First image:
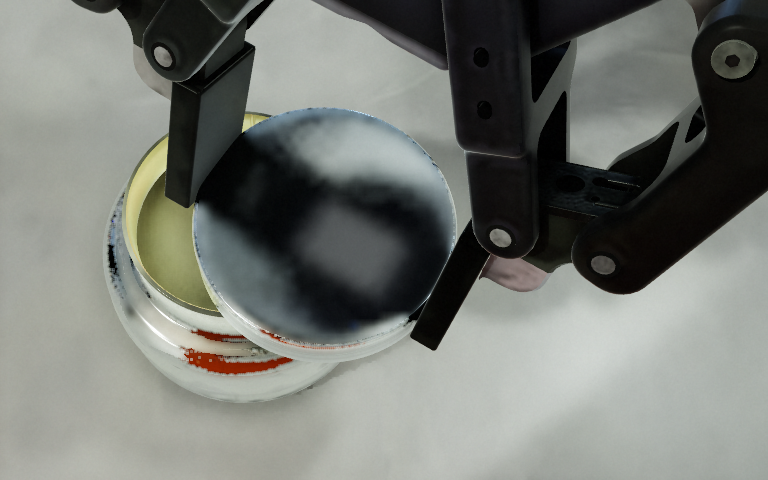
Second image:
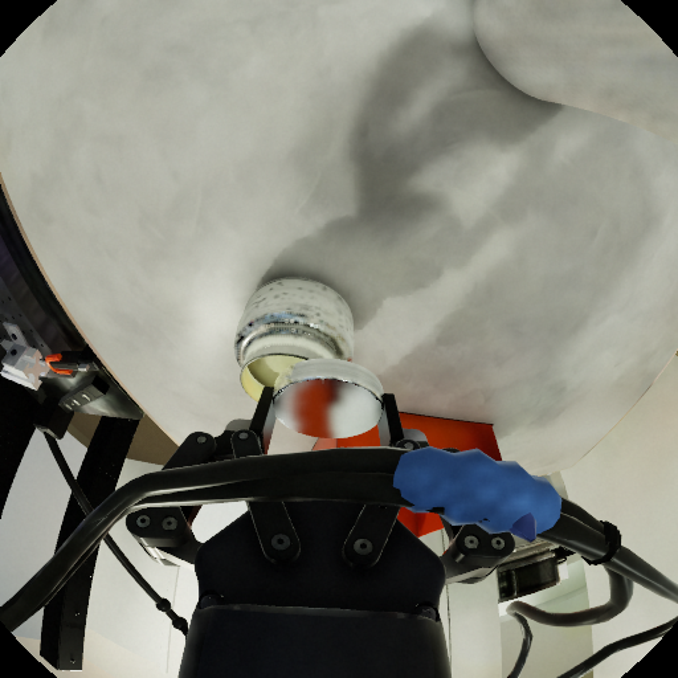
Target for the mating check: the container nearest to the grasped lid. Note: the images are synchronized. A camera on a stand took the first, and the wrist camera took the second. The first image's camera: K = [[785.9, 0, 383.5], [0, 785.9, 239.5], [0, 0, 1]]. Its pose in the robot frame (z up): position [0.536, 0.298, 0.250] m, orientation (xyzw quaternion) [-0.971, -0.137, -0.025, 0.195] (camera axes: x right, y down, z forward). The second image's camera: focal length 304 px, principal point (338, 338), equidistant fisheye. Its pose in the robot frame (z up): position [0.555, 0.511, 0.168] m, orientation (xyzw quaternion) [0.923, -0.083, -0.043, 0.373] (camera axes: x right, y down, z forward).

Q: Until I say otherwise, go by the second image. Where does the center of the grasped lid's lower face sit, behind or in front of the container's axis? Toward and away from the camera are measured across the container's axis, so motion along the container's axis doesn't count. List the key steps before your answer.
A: The second image: leading end at (328, 394), container at (287, 387)
The first image: leading end at (325, 240), container at (238, 208)
Let g be the gap along the axis, d the offset away from the second image's camera, and s the offset to the right in the second image
s ≈ 24.5 mm
In the second image it looks 0.3 mm out along the axis: 0.81 g + 0.58 d - 0.05 s = 0.3
In the first image it looks -11.3 mm out along the axis: 0.41 g - 0.63 d - 0.65 s = -11.3
Solving: g = 4.9 mm, d = -4.2 mm
Answer: in front
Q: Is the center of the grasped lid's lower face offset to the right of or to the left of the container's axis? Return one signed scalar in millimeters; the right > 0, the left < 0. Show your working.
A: Leading end at (328, 394), container at (287, 387)
Gap along the axis ≈ 4.9 mm
Pushed straight on, it lands at (328, 387)
Its miss has a component of 41.3 px to the right
Scale that way ≈ 1.69 px/mm
Offset = 41.3 / 1.69 = 24.4 mm
Answer: 24.4
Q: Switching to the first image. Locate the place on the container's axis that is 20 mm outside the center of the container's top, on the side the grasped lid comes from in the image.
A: (232, 173)
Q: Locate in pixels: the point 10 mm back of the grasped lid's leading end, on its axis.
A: (326, 224)
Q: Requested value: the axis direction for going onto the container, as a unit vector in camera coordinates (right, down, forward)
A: [-0.10, 0.37, 0.92]
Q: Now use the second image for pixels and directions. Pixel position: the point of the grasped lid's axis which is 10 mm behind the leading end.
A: (327, 408)
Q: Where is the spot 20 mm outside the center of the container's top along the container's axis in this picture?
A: (283, 415)
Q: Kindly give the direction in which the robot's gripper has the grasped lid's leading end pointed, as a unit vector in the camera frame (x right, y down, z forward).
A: [0.03, -0.69, 0.72]
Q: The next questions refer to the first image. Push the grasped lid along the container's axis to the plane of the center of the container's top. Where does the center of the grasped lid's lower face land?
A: (324, 247)
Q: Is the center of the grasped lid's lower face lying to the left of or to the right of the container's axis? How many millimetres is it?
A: 21.8 mm right
